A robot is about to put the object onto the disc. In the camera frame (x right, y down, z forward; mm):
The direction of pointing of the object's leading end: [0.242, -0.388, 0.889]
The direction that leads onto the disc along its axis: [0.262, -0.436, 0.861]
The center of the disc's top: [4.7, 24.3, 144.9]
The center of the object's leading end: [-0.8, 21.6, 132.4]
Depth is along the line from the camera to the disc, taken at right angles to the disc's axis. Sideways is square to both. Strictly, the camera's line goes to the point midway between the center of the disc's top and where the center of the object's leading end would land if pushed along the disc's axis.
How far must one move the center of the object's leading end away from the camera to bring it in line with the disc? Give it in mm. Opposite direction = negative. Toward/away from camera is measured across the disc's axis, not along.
+6.7

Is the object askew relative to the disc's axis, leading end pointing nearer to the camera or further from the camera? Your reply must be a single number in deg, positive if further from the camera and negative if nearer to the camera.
+3

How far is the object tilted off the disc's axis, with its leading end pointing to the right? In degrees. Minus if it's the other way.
0

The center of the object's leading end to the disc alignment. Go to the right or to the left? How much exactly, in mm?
5.1 mm right
